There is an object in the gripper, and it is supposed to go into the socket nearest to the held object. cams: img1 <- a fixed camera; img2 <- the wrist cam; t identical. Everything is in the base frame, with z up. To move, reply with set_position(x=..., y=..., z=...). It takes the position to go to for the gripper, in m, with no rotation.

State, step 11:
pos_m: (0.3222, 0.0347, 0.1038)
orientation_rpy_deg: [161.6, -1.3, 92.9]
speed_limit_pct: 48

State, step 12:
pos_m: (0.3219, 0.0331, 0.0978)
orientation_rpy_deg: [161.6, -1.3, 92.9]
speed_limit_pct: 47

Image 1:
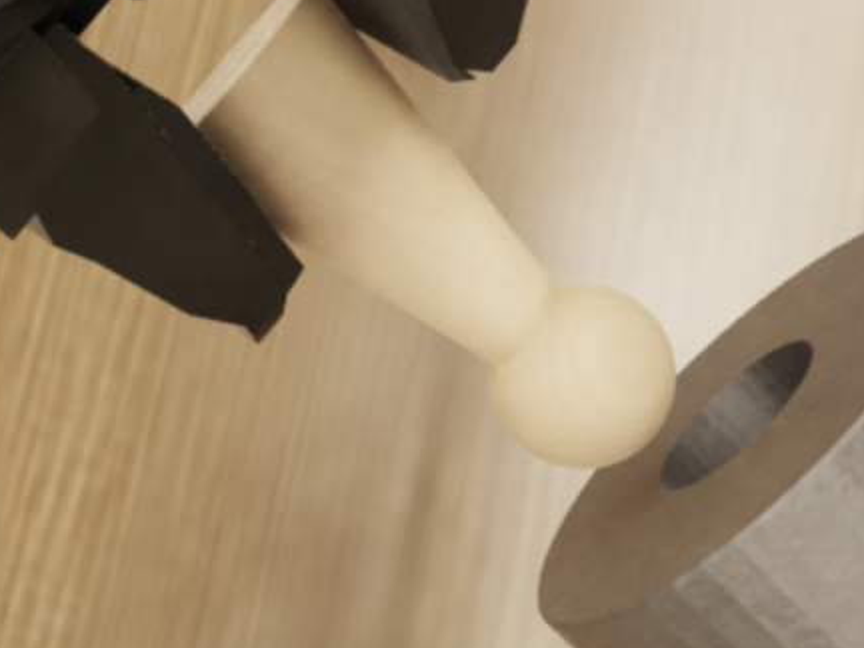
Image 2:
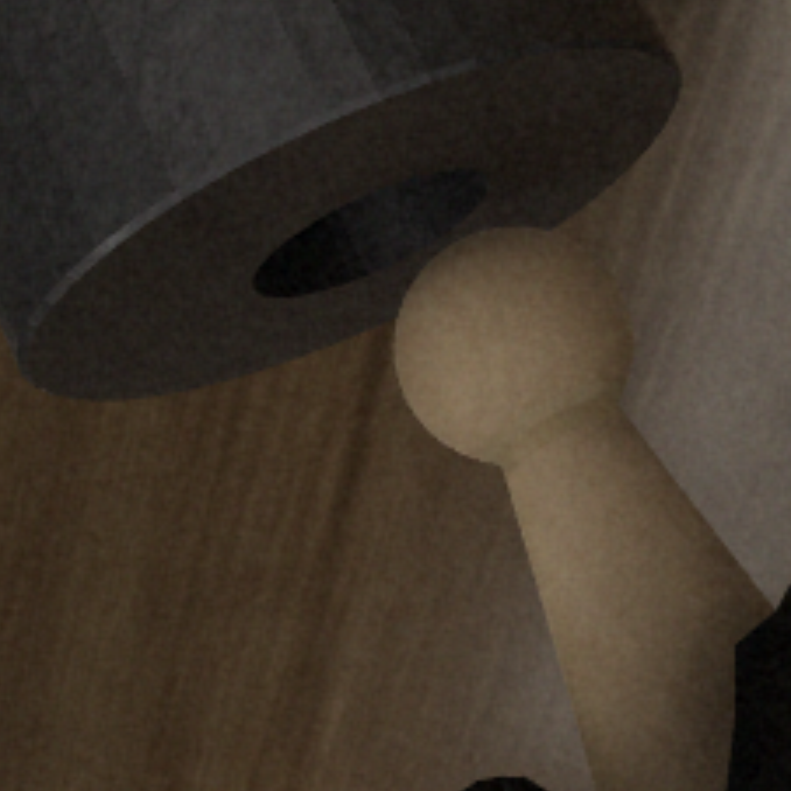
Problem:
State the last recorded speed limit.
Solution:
47%

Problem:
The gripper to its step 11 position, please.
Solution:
set_position(x=0.3222, y=0.0347, z=0.1038)
